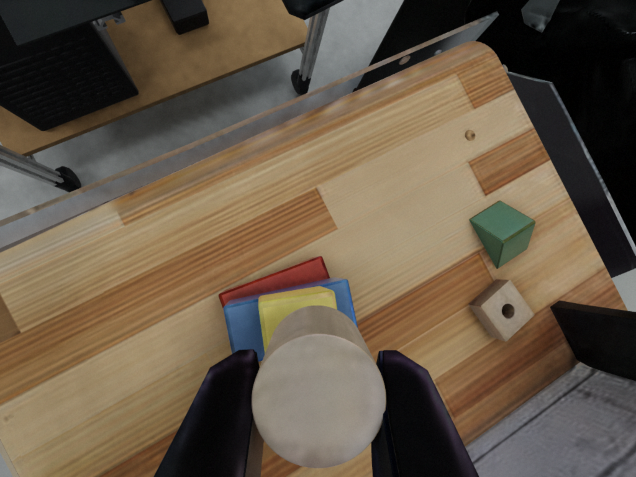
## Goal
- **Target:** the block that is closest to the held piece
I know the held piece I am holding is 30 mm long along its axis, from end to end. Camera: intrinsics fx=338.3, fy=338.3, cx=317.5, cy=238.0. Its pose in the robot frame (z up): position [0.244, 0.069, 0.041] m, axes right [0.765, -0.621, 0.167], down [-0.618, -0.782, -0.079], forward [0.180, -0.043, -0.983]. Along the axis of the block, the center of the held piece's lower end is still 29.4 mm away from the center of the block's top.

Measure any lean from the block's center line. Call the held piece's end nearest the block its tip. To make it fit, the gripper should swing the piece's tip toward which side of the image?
Left
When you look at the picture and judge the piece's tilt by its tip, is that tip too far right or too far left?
The tip is too far right.
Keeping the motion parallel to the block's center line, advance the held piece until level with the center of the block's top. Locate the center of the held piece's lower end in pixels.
(304, 333)
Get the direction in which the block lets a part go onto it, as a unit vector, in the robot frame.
[0.00, 0.00, -1.00]
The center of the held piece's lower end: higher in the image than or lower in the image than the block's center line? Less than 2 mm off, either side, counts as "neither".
neither
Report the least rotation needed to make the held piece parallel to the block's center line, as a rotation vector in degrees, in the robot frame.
[1, 10, 0]
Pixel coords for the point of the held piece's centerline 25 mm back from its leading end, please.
(318, 391)
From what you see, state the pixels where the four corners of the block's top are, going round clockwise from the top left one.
(257, 303), (335, 290), (346, 363), (268, 380)
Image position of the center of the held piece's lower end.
(316, 352)
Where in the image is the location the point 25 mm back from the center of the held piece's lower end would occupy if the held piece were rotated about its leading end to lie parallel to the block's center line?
(334, 380)
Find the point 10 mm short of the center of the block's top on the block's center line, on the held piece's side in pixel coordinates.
(306, 339)
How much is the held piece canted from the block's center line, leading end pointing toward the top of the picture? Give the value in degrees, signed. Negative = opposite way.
+5
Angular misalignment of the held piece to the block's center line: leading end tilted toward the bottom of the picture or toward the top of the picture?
up
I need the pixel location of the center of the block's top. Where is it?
(302, 334)
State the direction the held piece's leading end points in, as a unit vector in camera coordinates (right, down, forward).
[-0.02, -0.01, 1.00]
